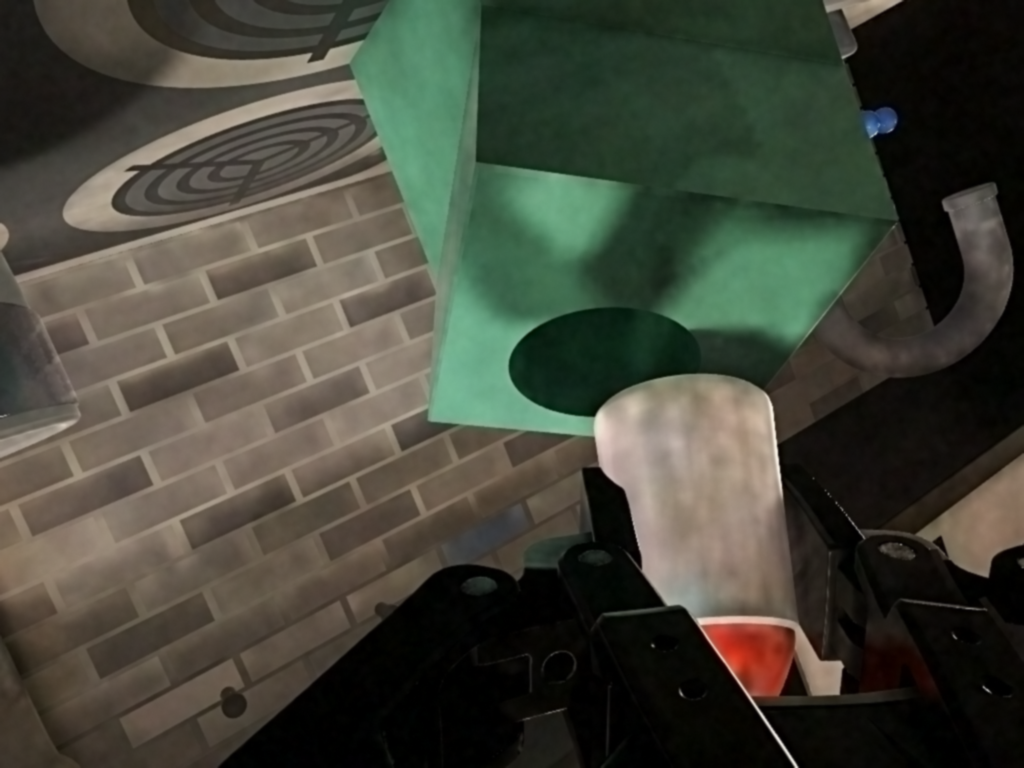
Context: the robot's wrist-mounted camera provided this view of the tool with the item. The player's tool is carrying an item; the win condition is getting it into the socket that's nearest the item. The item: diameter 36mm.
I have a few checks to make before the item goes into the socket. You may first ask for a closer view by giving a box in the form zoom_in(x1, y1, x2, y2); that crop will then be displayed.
zoom_in(380, 220, 900, 740)
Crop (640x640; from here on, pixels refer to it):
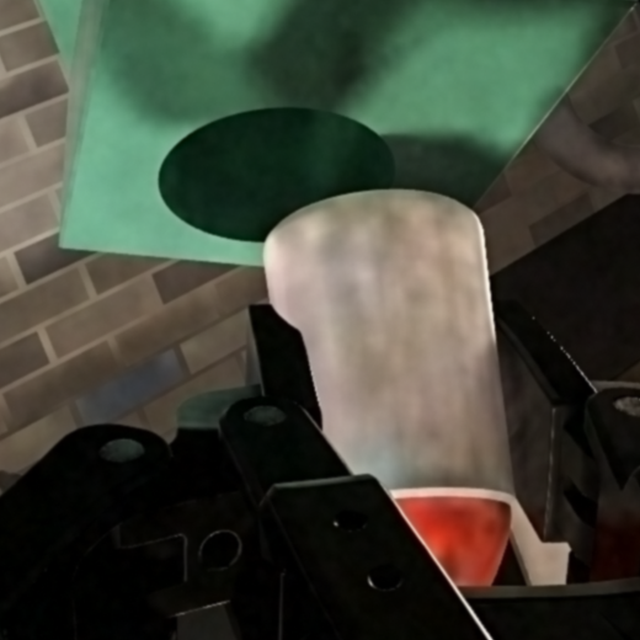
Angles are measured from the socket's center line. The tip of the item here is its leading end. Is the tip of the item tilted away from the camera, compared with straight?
No
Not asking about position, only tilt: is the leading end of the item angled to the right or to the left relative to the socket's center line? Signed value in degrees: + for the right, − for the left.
0
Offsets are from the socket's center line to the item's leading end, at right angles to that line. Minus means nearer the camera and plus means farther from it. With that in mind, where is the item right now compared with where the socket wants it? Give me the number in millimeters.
+9.4 mm
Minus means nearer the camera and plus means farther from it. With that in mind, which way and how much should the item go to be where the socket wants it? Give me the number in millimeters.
-9.4 mm
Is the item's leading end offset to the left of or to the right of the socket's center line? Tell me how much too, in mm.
14.5 mm right
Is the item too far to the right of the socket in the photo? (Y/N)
Y
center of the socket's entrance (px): [275, 181]
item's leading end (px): [369, 232]
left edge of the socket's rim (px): [160, 193]
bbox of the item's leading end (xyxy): [263, 184, 478, 273]
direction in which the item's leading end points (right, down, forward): [-0.03, -0.89, 0.45]
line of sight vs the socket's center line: 56 degrees
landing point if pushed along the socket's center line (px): [365, 203]
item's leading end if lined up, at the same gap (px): [277, 211]
